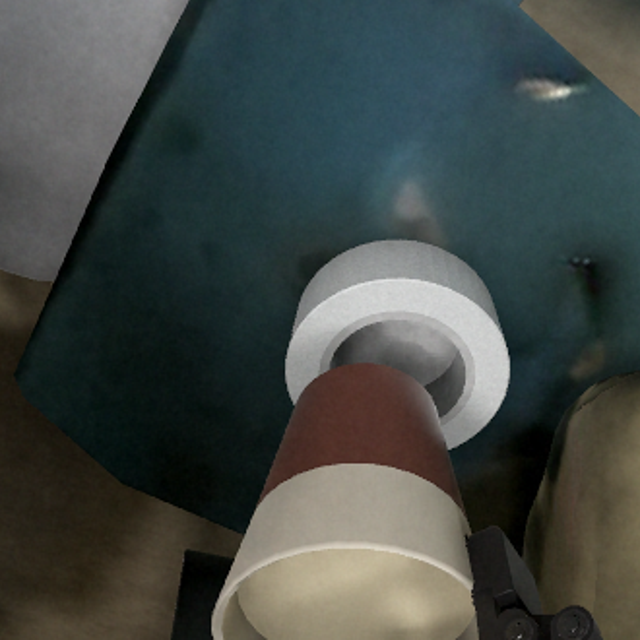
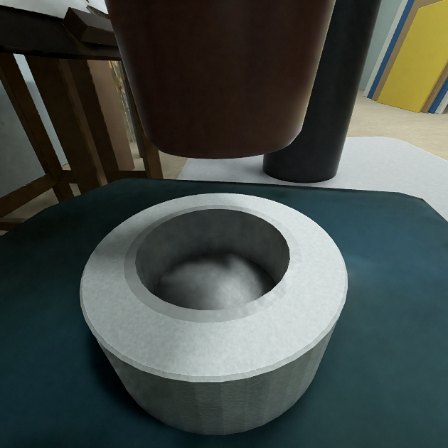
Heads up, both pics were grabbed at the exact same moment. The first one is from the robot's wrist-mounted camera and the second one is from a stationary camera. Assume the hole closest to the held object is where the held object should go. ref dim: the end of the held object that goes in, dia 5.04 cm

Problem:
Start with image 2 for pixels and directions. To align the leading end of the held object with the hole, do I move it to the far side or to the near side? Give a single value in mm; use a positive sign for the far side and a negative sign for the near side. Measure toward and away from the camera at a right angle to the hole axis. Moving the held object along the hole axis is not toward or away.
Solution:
-13.1
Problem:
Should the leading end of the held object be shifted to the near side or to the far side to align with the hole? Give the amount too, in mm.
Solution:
13.1 mm to the near side
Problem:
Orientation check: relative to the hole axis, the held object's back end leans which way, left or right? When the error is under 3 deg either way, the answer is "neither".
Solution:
neither
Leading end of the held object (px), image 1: (365, 416)
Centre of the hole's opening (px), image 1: (396, 378)
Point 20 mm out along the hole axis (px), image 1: (397, 413)
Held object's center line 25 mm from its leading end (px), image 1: (363, 473)
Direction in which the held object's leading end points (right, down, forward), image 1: [0.03, -0.47, 0.88]
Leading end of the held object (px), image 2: (222, 137)
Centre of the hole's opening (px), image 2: (212, 246)
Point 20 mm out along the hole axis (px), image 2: (208, 193)
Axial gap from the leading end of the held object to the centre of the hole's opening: 32.5 mm
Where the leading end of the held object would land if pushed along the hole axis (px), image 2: (224, 224)
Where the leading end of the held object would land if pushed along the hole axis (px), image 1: (368, 358)
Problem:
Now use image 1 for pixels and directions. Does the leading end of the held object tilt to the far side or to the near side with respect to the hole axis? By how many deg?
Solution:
1 deg to the far side
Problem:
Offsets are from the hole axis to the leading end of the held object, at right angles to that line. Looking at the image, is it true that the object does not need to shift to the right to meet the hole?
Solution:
No
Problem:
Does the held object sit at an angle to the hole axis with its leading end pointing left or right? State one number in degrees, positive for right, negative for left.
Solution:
0
